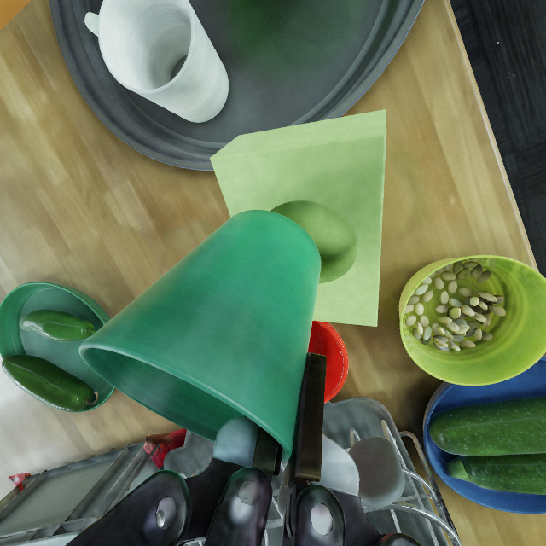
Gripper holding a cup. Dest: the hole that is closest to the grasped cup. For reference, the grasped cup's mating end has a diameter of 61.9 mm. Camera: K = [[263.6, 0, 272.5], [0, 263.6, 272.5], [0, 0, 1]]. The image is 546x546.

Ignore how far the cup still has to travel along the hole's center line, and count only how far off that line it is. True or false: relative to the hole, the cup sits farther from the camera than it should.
False
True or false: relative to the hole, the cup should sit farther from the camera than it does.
True
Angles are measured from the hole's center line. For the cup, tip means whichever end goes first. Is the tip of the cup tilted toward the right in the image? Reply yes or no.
yes
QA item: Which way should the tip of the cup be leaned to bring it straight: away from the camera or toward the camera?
The tip should be leaned 3.5° away from the camera.
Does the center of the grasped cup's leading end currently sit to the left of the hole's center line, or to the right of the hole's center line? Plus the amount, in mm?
17.1 mm left
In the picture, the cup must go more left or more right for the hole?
More right
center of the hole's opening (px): (305, 247)
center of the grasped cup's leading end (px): (270, 253)
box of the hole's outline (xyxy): [257, 200, 357, 283]
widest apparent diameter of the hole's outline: 102 px
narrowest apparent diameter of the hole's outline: 81 px
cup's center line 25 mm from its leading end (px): (251, 287)
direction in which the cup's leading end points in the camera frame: [0.35, -0.68, 0.65]
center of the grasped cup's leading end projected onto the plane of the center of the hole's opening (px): (282, 228)
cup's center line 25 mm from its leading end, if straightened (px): (254, 286)
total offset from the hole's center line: 18.5 mm
